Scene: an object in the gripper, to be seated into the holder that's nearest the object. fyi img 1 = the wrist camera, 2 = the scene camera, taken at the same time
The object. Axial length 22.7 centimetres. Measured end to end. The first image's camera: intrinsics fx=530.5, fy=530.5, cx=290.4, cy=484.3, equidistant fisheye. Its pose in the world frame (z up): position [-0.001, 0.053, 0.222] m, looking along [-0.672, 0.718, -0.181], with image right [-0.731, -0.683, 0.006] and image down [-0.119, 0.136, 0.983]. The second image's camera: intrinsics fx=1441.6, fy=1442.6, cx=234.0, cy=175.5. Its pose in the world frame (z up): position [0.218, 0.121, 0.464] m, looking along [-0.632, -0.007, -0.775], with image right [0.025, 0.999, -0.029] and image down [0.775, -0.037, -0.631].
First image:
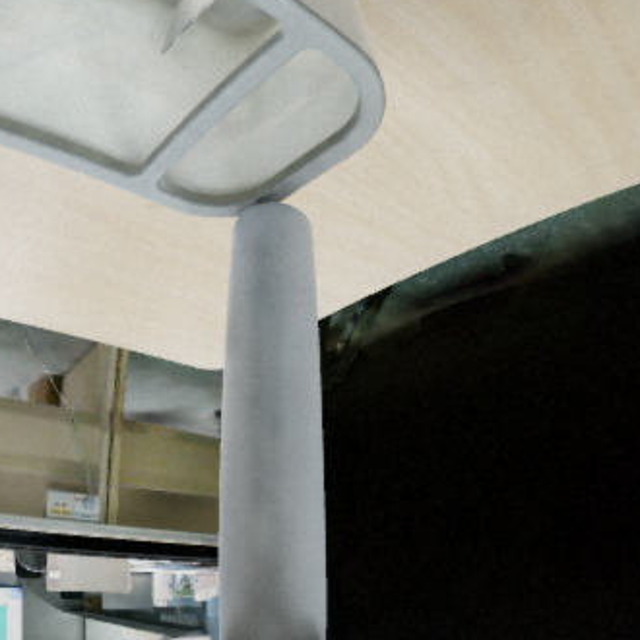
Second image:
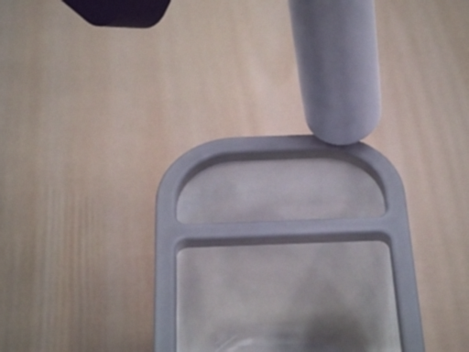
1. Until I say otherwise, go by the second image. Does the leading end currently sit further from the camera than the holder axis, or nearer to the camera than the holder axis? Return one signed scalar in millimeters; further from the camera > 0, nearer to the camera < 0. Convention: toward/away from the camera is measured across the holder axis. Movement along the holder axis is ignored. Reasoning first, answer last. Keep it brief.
The second image: leading end at [343, 115], holder at [279, 183]
The first image: leading end at [272, 228], holder at [261, 146]
Let g be the gap along the axis, d the offset away from the second image's camera, and s the offset to the right in the second image
s ≈ 19.7 mm
In the second image it looks 21.5 mm out along the axis: 0.63 g + 0.78 d - 0.03 s = 21.5
In the first image it looks 4.2 mm across the axis (right is positive): 0.73 d - 0.69 s = 4.2
Solving: g = 4.9 mm, d = 24.4 mm
So: 24.4

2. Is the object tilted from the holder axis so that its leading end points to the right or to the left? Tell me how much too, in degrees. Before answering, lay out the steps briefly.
Leading end at [343, 115]
30 mm back along its center line: [336, 56]
If it were straight, that would be at [346, 50]
The difference has a component of 9.1 px to the left
At about 3.3 px/mm, that's 9.1 / 3.3 = 2.8 mm
Its rear end leans asin(2.8 / 30) = 5° that way, so its leading end points to the right
So: right, 5°

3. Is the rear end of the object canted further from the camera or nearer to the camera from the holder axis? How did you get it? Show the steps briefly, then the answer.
If it were straight, the object would be seen about 42° from end-on
It's seen about 37° from end-on
Its rear end leans 42 - 37 = 5° nearer to the camera, so its leading end points further from the camera
So: nearer
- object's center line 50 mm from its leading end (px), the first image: [271, 365]
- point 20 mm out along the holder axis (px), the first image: [259, 199]
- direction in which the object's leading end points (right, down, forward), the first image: [-0.01, -0.95, 0.31]
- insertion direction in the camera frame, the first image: [-0.01, -0.98, 0.18]
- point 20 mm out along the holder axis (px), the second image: [279, 141]
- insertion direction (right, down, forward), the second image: [0.03, 0.63, 0.78]
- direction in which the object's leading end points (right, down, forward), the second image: [0.13, 0.56, 0.82]
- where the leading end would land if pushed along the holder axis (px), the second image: [342, 125]
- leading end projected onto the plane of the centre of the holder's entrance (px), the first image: [272, 216]
